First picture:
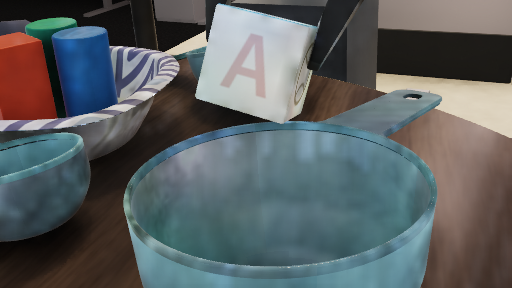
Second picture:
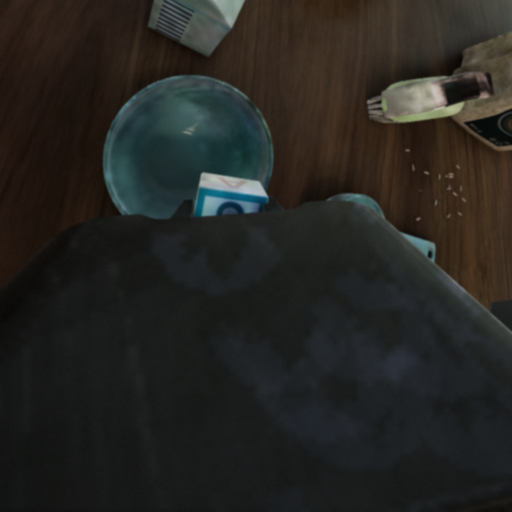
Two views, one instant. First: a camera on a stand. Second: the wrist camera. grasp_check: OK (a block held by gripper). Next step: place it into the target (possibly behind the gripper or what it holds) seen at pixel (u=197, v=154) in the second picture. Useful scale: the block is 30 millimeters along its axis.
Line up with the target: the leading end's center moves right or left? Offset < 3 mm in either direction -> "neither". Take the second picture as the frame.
Left

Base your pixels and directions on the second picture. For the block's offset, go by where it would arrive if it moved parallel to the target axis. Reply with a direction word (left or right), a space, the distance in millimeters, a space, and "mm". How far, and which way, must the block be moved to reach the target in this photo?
left 13 mm

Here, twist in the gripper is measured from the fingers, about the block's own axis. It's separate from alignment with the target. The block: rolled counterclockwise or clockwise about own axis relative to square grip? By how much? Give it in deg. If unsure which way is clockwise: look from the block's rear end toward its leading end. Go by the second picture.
Clockwise, 12 degrees

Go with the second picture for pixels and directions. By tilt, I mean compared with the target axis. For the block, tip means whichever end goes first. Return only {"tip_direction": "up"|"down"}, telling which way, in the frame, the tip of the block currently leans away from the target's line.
{"tip_direction": "up"}

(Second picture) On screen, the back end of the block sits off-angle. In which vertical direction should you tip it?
Up

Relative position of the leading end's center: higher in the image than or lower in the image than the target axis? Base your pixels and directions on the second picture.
Lower

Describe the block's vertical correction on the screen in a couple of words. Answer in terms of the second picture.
Move it up
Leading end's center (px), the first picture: (250, 106)
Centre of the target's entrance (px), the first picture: (278, 178)
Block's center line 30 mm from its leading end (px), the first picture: (273, 16)
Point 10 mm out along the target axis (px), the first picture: (277, 147)
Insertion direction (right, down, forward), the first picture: [0.05, 0.91, 0.42]
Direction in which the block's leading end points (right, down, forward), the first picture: [-0.24, 0.94, 0.22]
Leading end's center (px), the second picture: (225, 206)
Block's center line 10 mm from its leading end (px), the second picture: (226, 212)
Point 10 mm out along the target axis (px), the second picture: (202, 152)
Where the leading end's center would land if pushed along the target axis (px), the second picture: (218, 205)
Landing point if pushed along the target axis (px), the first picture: (252, 140)

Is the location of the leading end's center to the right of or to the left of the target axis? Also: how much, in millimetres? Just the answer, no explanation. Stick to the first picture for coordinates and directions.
Left, 8 mm

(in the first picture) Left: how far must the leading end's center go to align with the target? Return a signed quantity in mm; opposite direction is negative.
-8
